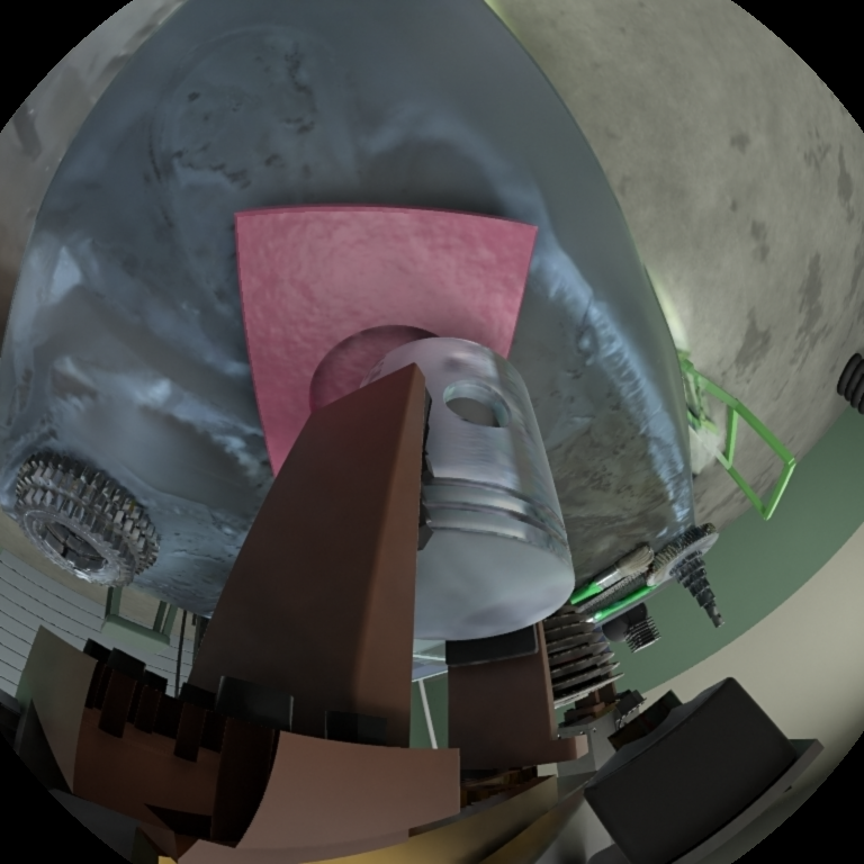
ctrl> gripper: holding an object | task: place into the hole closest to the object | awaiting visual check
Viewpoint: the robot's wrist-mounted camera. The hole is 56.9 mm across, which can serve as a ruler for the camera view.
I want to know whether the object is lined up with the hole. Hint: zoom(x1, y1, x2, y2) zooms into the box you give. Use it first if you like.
zoom(140, 130, 660, 650)
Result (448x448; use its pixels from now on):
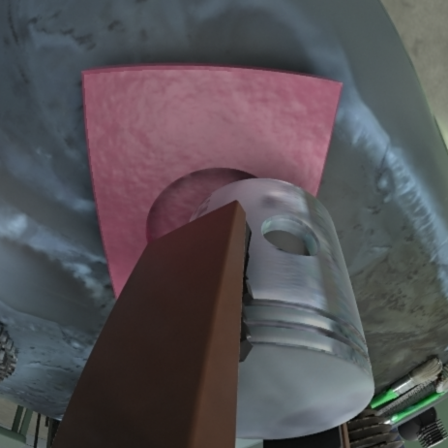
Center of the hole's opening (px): (216, 233)
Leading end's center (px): (261, 247)
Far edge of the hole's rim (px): (231, 281)
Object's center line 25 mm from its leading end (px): (260, 296)
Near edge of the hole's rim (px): (197, 170)
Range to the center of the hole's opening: 12.6 cm
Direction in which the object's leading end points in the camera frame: [0.04, -0.65, 0.76]
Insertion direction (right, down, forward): [-0.19, -0.64, 0.75]

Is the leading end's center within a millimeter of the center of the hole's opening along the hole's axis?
No
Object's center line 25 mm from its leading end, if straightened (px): (278, 295)
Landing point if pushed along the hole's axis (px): (253, 226)

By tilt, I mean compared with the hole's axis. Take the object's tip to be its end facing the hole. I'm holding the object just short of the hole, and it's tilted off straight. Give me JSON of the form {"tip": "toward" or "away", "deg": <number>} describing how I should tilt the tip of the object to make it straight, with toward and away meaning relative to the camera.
{"tip": "toward", "deg": 2.7}

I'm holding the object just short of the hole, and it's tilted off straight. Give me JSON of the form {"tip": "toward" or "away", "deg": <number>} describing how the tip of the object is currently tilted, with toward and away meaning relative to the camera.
{"tip": "away", "deg": 2.7}
